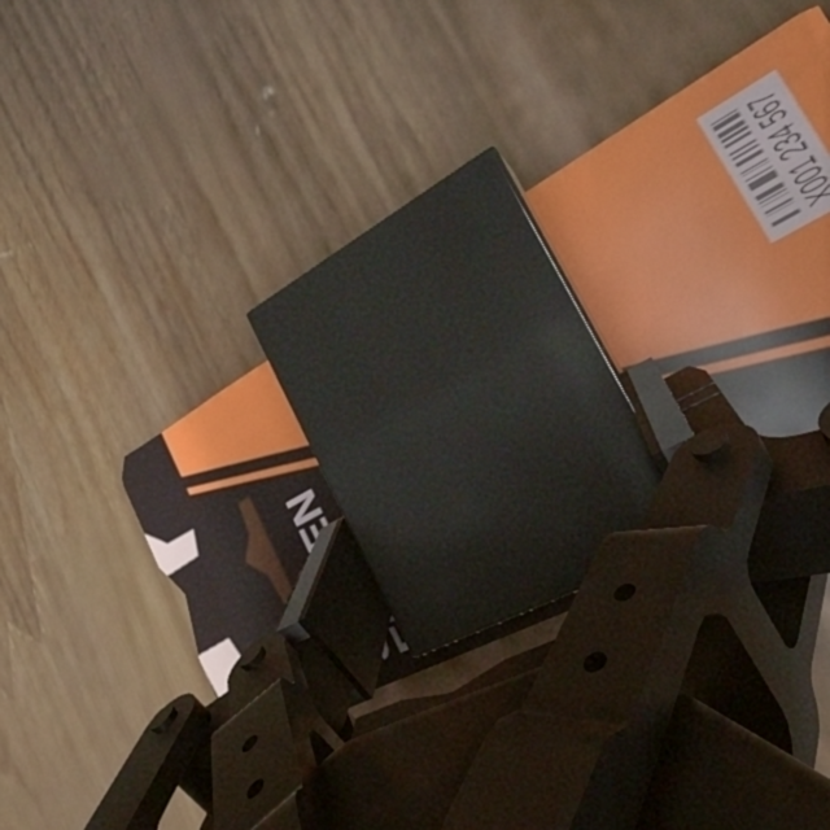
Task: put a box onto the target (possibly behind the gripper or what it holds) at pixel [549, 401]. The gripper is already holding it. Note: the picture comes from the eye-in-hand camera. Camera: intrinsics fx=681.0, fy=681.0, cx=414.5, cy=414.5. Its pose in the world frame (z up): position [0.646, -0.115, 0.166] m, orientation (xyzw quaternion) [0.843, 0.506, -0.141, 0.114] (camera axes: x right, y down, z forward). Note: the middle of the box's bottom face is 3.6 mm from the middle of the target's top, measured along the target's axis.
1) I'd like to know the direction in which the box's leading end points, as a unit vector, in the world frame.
[-0.02, -0.01, -1.00]

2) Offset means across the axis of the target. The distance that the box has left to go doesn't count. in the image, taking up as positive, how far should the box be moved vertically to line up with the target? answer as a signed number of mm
+1.9 mm

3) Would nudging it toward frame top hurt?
No
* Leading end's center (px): [474, 408]
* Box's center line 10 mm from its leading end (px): [462, 410]
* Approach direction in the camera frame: [0.35, -0.05, 0.93]
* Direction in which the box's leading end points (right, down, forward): [0.34, -0.06, 0.94]
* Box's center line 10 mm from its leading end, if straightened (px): [461, 410]
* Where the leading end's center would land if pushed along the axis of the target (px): [478, 408]
